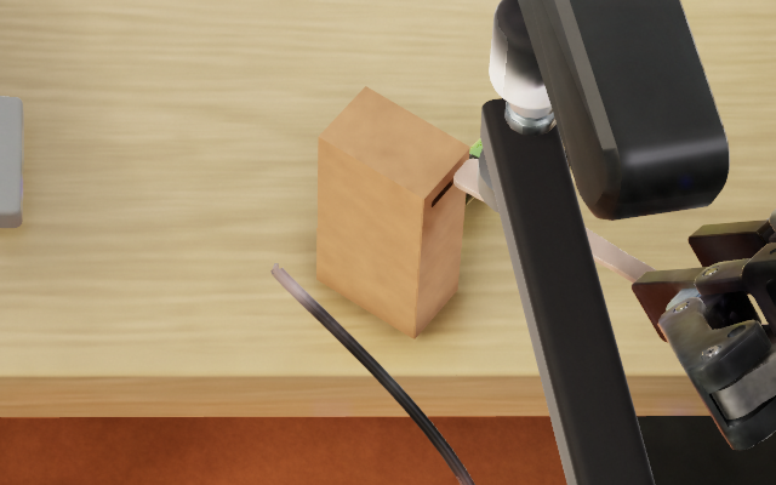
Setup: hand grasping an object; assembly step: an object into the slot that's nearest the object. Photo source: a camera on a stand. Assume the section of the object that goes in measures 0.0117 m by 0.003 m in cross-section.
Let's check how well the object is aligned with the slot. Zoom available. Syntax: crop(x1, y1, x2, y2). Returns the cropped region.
crop(380, 140, 520, 280)
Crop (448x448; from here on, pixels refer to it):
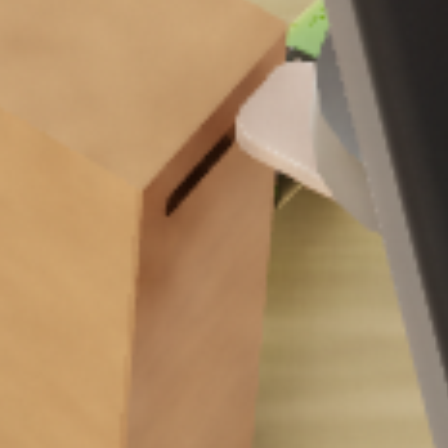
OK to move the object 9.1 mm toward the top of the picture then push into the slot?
Not yet. That move goes the wrong way. Move the object 9.1 mm toward the bottom of the picture. Then push it straight in.
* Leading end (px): x=256, y=95
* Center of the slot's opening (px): x=201, y=169
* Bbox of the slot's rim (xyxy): [165, 122, 238, 216]
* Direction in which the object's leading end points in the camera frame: [-0.81, -0.49, 0.32]
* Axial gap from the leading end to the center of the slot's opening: 1.0 mm
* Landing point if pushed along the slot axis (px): x=248, y=89
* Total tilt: 0 deg
